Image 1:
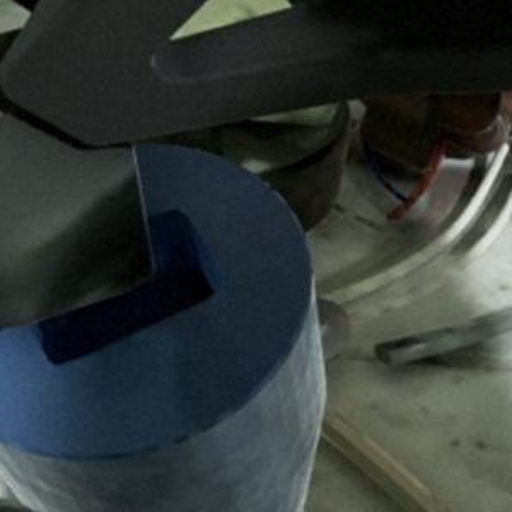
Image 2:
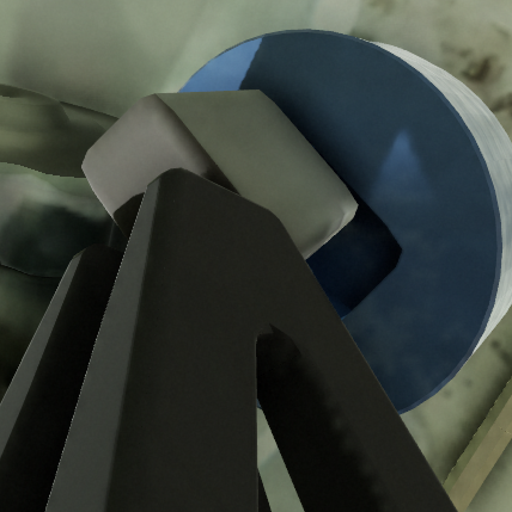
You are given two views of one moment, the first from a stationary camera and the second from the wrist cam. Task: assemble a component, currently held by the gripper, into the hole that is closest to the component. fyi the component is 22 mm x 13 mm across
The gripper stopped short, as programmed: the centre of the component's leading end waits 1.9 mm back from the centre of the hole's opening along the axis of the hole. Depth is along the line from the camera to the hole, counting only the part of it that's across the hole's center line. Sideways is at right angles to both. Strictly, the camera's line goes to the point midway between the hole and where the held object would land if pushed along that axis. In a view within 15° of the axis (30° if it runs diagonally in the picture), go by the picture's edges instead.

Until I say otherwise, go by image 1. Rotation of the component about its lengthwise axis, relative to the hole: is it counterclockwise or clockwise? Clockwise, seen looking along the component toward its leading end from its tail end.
Clockwise

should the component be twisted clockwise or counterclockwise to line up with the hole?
counterclockwise

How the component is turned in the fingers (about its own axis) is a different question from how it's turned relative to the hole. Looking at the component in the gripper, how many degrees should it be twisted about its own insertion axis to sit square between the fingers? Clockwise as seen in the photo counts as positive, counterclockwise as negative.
10°

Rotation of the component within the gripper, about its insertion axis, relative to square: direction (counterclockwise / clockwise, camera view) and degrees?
counterclockwise, 10°

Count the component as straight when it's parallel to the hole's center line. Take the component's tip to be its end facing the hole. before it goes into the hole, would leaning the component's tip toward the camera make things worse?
yes

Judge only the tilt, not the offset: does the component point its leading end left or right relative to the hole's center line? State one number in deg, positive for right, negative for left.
-6

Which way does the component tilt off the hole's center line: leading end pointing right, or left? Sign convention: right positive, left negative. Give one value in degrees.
-6

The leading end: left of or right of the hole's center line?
Left

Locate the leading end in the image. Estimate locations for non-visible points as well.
(68, 278)

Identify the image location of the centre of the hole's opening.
(118, 283)

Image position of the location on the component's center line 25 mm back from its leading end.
(31, 141)

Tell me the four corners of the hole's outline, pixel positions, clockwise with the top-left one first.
(6, 279), (180, 203), (232, 286), (49, 372)

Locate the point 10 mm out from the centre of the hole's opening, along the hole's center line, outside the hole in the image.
(101, 238)

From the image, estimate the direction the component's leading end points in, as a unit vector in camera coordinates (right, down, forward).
[-0.04, 0.63, 0.78]

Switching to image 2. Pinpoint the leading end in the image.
(279, 172)

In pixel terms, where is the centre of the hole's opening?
(298, 217)

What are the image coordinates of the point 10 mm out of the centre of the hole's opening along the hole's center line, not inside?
(270, 224)

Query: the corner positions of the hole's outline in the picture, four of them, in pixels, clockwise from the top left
(276, 105), (411, 252), (322, 339), (200, 187)

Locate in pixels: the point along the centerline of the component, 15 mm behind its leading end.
(242, 184)

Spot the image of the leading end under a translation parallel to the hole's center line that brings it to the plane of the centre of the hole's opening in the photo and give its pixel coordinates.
(284, 172)

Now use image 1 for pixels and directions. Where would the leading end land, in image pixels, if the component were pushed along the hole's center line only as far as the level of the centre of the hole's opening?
(71, 286)
